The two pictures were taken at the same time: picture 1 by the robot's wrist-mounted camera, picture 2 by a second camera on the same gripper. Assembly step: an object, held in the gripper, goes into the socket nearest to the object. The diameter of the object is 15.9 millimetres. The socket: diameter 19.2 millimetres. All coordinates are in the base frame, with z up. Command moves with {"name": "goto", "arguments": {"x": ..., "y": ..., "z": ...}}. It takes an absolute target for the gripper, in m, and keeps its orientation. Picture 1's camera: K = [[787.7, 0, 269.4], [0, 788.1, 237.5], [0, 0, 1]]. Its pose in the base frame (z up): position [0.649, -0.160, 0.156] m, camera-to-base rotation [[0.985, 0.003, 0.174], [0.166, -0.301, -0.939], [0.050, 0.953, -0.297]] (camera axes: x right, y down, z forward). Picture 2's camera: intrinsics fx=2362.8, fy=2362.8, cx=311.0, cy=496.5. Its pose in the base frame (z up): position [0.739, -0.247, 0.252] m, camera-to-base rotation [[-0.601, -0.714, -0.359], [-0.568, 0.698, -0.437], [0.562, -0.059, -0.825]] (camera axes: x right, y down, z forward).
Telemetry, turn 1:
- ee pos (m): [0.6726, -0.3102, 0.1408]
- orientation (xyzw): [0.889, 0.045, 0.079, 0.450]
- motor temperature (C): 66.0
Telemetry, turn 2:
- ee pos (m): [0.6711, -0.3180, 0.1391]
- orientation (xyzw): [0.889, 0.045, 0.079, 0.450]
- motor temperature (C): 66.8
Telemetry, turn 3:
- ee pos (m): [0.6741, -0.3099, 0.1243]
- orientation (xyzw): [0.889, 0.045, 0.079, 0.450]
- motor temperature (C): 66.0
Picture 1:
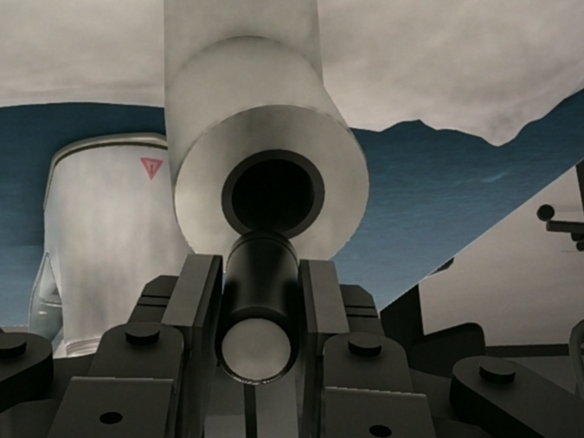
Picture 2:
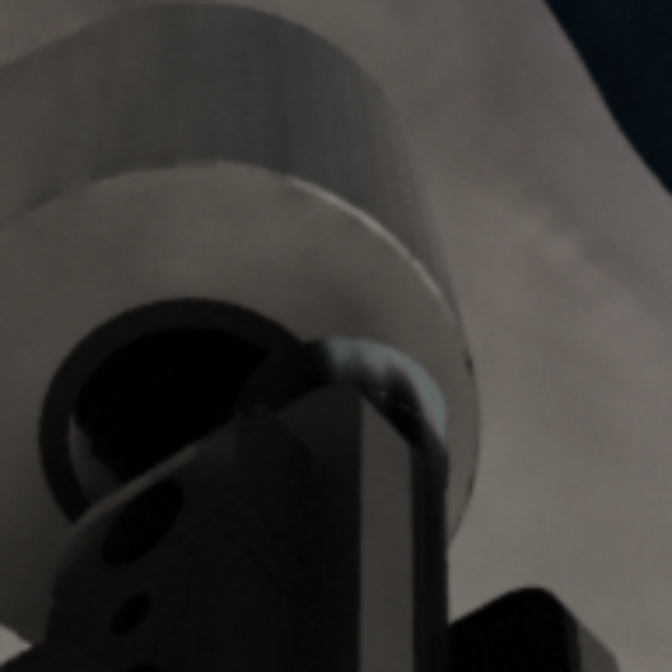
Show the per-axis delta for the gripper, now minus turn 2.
[0.0030, 0.0081, -0.0148]
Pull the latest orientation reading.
[0.889, 0.045, 0.079, 0.450]
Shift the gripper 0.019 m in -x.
{"name": "goto", "arguments": {"x": 0.6551, "y": -0.3099, "z": 0.1243}}
